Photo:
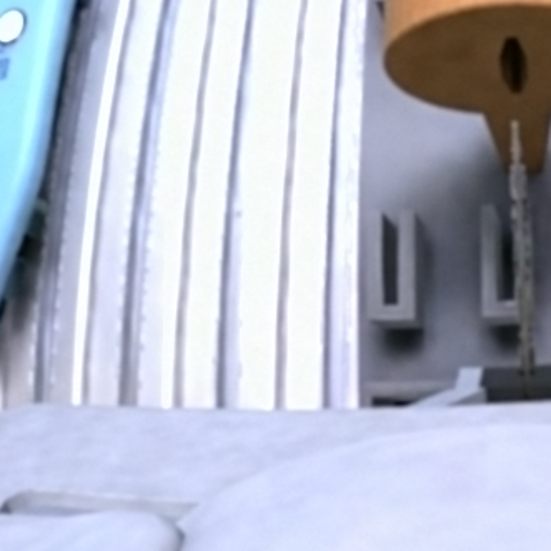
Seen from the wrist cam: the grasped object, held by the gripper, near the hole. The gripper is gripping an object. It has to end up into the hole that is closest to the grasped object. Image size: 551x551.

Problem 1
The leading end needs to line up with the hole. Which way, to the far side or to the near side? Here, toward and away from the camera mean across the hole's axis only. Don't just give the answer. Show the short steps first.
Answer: Leading end at (517, 142), hole at (513, 67)
Gap along the axis ≈ 14.1 mm
Pushed straight in, it lands at (515, 92)
Its miss has a component of 24.4 px to the far side
Scale that way ≈ 1.64 px/mm
Offset = 24.4 / 1.64 = 14.9 mm
So: near side
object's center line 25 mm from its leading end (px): (522, 238)
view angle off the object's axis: 70°
